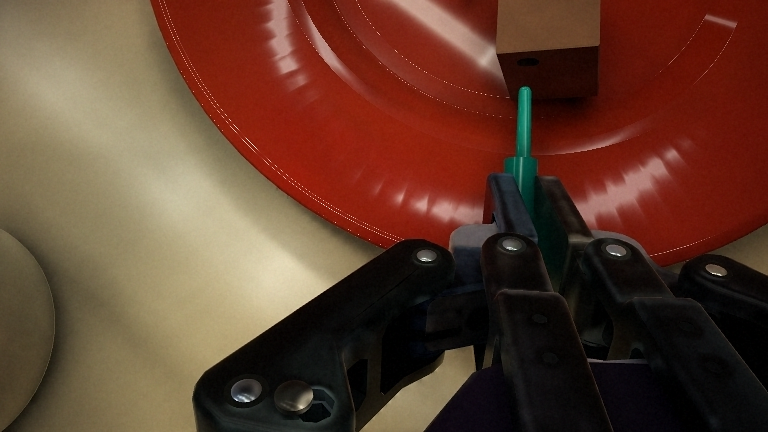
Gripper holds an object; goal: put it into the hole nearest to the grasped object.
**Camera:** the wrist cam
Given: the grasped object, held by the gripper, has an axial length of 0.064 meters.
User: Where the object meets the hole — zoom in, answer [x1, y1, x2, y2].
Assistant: [420, 0, 610, 190]
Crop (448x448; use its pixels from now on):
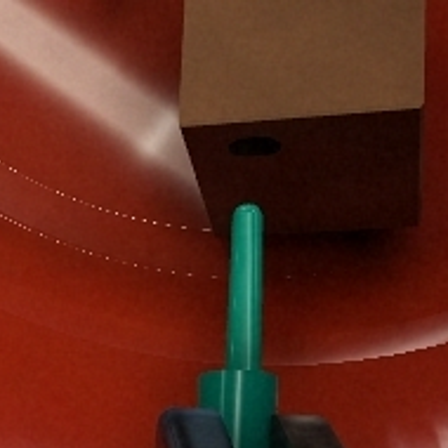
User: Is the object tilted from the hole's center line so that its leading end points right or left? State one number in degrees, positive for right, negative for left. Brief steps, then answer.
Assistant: Leading end at [247, 205]
20 mm back along its center line: [243, 362]
If it were straight, that would be at [241, 358]
The difference has a component of 1.8 px right
At about 8.35 px/mm, that's 1.8 / 8.35 = 0.2 mm
Its rear end leans asin(0.2 / 20) = 1° that way, so its leading end points left
=> -1
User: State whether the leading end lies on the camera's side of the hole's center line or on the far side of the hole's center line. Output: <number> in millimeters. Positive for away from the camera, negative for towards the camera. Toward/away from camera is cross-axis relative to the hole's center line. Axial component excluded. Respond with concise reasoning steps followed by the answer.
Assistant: Leading end at [247, 205], hole at [254, 146]
Gap along the axis ≈ 9.2 mm
Pushed straight in, it lands at [250, 138]
Its miss has a component of 8.5 px towards the camera
Scale that way ≈ 3.66 px/mm
Offset = 8.5 / 3.66 = 2.3 mm
=> -2.3
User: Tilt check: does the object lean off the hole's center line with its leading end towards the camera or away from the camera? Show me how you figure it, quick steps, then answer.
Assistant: If it were straight, the object would be seen about 66° from end-on
It's seen about 71° from end-on
Its rear end leans 71 - 66 = 5° away from the camera, so its leading end points towards the camera
=> towards
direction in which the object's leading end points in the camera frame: [0.05, -0.99, 0.11]
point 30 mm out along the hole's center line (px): [245, 370]
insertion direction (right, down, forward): [0.09, -0.98, 0.20]
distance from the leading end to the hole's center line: 2.4 mm
